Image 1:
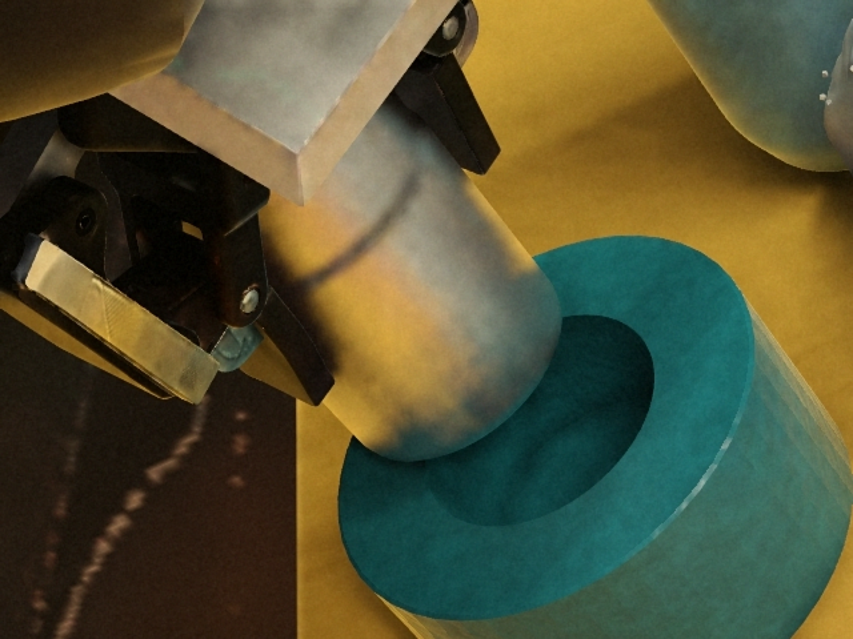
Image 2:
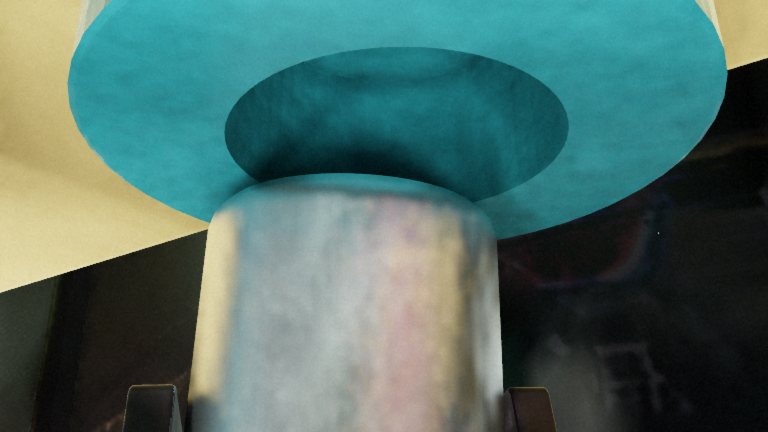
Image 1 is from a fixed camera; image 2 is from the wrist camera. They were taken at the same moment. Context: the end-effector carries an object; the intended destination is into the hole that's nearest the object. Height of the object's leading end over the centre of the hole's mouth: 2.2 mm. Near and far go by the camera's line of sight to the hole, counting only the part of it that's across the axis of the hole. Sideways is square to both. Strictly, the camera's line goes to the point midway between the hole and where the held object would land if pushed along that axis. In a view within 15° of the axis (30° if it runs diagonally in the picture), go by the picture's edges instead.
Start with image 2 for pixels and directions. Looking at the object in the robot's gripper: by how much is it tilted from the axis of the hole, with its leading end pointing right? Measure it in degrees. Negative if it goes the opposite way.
2
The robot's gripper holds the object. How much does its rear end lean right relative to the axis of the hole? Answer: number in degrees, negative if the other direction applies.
-2
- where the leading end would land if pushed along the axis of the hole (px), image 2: (354, 203)
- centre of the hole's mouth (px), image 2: (396, 146)
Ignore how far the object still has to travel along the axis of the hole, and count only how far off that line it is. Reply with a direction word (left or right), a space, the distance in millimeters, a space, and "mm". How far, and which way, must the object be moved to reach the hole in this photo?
right 7.4 mm
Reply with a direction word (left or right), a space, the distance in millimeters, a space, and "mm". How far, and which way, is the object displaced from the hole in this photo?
left 7.4 mm
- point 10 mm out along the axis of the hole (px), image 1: (514, 389)
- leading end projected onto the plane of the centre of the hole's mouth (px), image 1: (472, 381)
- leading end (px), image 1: (467, 375)
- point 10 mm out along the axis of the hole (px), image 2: (397, 203)
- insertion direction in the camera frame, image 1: [0.51, 0.61, 0.60]
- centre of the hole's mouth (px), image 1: (537, 418)
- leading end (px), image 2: (354, 214)
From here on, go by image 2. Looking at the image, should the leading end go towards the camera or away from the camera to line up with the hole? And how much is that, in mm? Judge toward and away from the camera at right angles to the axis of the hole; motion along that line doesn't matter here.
towards, 22.9 mm
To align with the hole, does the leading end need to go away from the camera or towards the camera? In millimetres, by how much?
towards, 22.9 mm
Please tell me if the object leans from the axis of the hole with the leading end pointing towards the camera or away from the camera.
towards
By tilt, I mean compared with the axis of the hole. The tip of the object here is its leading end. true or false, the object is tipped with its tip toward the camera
true
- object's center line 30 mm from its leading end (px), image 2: (348, 375)
